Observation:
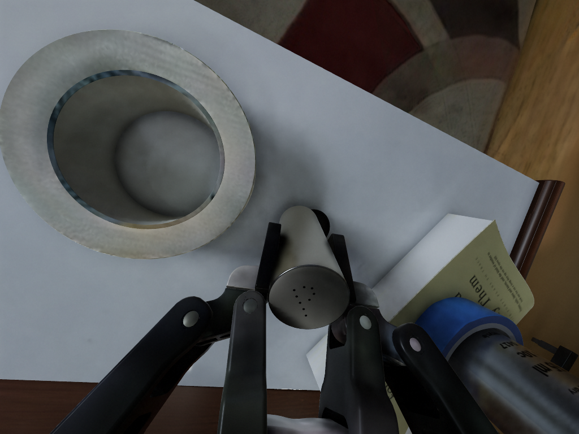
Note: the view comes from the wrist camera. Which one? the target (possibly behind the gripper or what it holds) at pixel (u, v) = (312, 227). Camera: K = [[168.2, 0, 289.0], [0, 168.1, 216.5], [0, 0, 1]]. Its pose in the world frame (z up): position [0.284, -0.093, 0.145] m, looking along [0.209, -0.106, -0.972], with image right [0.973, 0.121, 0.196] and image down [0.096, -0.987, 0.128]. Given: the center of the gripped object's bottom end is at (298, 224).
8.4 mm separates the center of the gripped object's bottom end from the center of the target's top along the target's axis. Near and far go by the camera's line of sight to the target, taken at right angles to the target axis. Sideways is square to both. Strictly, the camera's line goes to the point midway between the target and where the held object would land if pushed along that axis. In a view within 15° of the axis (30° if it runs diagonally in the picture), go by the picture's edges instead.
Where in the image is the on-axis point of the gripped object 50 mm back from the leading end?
(303, 259)

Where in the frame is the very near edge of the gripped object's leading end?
(282, 214)

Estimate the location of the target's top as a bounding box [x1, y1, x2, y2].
[294, 209, 330, 245]

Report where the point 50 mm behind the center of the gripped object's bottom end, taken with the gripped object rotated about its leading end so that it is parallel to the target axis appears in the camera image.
(322, 240)

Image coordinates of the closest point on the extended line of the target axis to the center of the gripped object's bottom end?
(316, 229)

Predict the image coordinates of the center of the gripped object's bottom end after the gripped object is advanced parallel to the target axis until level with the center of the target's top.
(296, 222)

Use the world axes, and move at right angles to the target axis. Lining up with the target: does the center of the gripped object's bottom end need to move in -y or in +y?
-y

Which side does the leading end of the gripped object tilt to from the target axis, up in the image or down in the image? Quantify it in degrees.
up, 16°

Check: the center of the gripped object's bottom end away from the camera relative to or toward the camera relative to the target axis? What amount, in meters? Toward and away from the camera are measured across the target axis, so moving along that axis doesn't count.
toward, 0.015 m

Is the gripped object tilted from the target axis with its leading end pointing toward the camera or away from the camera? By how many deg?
away, 3°

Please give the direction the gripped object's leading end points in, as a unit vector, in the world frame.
[0.17, 0.23, -0.96]

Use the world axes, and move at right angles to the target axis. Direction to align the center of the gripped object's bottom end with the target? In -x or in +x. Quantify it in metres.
+x, 0.016 m

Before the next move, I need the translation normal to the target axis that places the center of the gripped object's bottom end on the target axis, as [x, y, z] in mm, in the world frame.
[15.6, -3.1, 0.0]

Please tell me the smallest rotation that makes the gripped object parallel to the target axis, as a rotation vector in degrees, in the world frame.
[-13, 10, 0]
